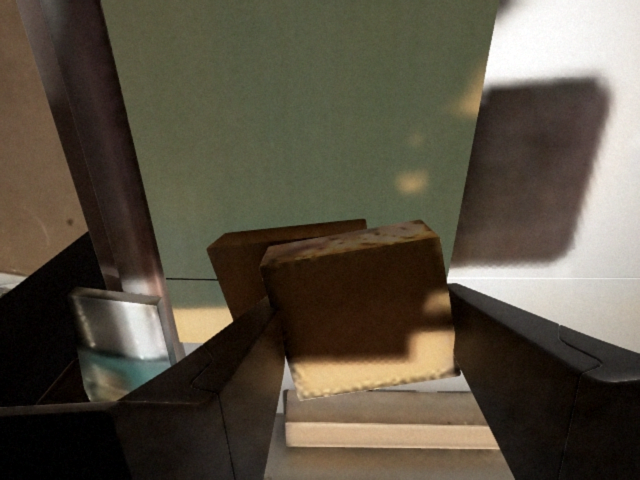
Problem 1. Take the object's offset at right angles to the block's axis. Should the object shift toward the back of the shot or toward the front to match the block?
Toward the back
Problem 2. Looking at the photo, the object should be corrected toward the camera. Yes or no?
No
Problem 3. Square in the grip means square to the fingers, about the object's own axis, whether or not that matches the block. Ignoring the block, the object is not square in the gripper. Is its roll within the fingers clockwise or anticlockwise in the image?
Anticlockwise
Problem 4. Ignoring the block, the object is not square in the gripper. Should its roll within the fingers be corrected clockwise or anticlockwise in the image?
Clockwise
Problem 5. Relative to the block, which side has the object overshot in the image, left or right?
Right
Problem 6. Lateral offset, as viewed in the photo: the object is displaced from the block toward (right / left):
Right
